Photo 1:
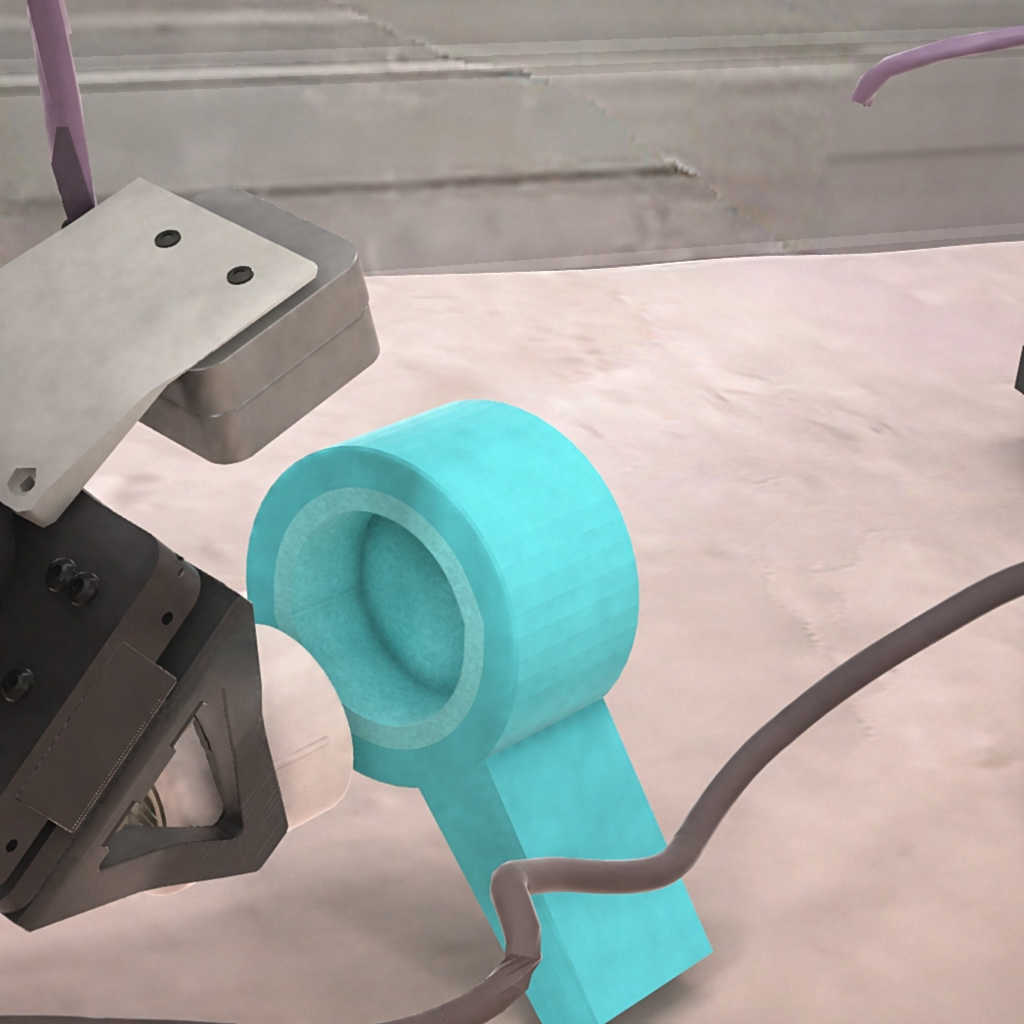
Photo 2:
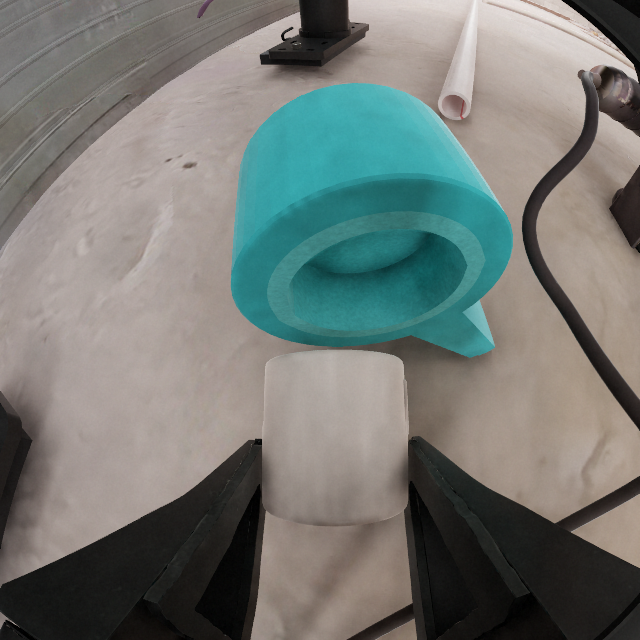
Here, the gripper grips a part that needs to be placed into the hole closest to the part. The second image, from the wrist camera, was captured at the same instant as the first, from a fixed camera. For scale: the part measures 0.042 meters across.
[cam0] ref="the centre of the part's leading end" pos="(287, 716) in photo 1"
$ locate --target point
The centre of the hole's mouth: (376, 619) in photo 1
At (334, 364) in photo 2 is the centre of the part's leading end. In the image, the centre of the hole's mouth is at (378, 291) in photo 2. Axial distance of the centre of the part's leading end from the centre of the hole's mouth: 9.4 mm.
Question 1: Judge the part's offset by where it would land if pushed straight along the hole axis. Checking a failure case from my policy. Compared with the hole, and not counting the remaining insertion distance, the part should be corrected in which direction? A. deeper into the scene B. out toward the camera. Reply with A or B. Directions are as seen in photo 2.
B
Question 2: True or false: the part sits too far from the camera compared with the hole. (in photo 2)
True
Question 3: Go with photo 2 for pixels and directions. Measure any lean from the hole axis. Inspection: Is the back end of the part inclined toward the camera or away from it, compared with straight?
The back end is inclined 6.8° away from the camera.
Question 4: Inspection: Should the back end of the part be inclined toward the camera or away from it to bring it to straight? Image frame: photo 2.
The back end should be inclined 6.8° toward the camera.
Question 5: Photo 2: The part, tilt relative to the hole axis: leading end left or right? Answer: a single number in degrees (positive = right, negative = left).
7.3
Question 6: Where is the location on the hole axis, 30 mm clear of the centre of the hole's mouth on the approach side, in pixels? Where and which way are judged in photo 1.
(276, 663)
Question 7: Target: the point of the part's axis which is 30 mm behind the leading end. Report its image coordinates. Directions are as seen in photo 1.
(174, 773)
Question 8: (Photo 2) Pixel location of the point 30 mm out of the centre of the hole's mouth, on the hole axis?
(403, 410)
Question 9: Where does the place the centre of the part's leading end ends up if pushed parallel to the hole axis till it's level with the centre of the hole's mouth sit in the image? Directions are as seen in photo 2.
(330, 336)
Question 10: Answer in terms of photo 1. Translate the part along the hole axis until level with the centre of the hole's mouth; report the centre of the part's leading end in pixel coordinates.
(317, 702)
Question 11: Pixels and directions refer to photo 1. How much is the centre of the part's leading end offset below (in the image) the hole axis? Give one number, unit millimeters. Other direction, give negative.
10.6
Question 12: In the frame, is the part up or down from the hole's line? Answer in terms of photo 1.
It's down from the line in the frame.
